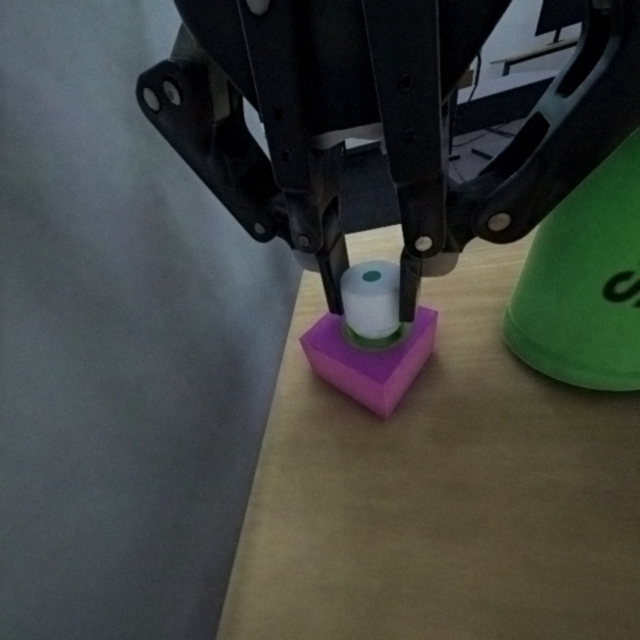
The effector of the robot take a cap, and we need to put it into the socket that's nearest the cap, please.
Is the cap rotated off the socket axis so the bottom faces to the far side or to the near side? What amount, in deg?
0.0°
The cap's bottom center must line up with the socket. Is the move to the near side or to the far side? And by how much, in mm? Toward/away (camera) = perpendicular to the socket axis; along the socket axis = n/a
2.3 mm to the far side
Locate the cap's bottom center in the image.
(375, 321)
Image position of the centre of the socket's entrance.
(375, 324)
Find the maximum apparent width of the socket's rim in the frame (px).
58
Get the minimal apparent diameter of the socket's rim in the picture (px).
40
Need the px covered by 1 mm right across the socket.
1.8
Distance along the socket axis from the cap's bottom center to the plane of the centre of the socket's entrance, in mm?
4.9 mm
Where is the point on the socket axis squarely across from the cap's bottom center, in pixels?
(374, 318)
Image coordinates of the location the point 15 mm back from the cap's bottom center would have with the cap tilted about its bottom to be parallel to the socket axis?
(372, 299)
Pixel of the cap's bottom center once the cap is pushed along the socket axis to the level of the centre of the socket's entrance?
(375, 327)
